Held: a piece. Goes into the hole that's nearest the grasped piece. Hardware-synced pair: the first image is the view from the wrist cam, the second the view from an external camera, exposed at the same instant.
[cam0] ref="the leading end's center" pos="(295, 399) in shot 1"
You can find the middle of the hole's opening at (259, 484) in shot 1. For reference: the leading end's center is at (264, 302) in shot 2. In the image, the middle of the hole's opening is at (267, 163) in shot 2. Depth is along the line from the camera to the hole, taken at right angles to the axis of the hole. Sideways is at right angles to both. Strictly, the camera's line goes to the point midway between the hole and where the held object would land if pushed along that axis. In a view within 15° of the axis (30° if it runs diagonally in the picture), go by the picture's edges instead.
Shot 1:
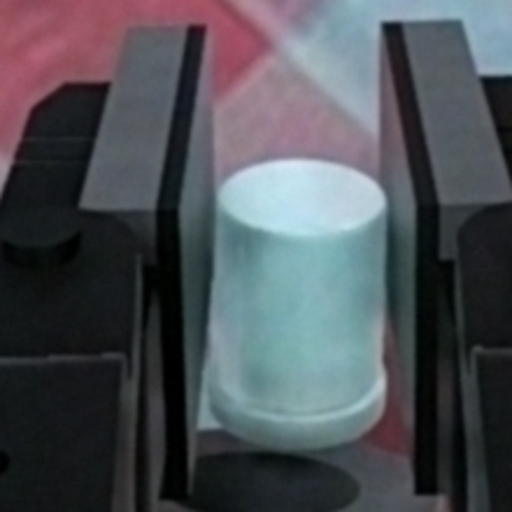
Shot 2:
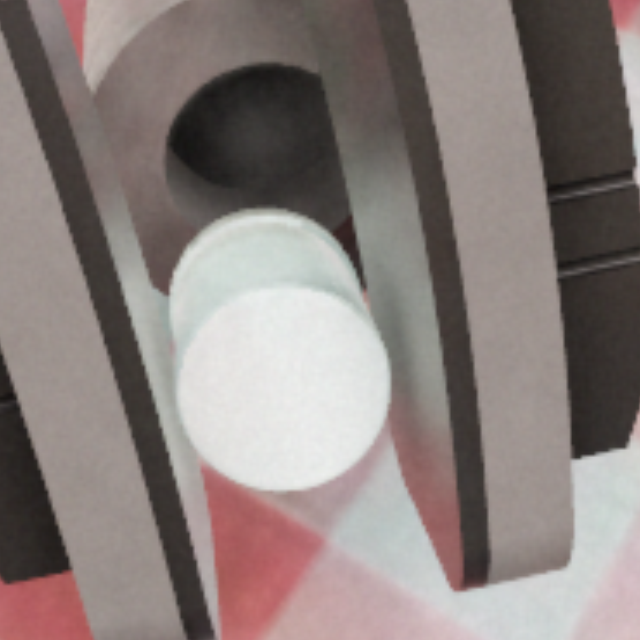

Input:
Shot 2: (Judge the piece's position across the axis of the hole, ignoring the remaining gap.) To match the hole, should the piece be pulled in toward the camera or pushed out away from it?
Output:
Pulled in

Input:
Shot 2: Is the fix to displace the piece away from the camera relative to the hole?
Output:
No

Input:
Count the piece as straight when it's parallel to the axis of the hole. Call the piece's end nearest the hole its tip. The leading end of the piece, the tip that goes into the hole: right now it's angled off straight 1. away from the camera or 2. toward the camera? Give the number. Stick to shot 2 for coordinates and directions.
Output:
1
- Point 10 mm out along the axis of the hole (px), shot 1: (265, 358)
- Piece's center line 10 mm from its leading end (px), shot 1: (298, 292)
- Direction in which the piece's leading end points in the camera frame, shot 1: [-0.03, 0.95, 0.30]
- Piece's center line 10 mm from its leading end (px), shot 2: (274, 345)
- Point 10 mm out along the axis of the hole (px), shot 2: (285, 226)
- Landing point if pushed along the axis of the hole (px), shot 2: (259, 275)
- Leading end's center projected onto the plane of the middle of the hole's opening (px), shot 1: (293, 446)
